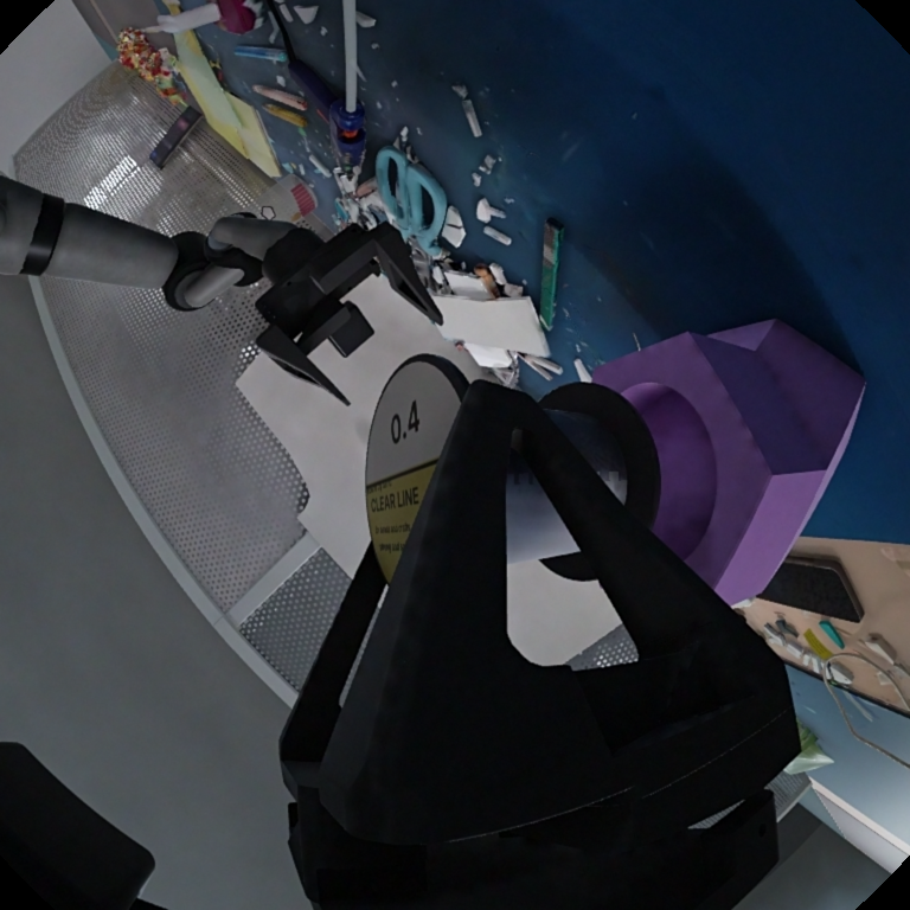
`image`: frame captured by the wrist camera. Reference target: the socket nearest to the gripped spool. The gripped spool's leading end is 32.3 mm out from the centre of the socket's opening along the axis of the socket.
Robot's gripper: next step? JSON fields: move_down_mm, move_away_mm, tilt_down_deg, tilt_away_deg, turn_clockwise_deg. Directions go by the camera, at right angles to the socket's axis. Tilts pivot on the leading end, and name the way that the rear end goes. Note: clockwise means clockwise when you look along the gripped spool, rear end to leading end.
{"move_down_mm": -0.2, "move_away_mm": 0.9, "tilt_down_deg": 0, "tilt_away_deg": 14, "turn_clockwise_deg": 0}
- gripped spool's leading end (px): (577, 481)
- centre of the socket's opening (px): (643, 477)
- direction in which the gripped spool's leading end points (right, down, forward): [0.86, 0.02, 0.52]
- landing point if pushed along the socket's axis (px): (644, 478)
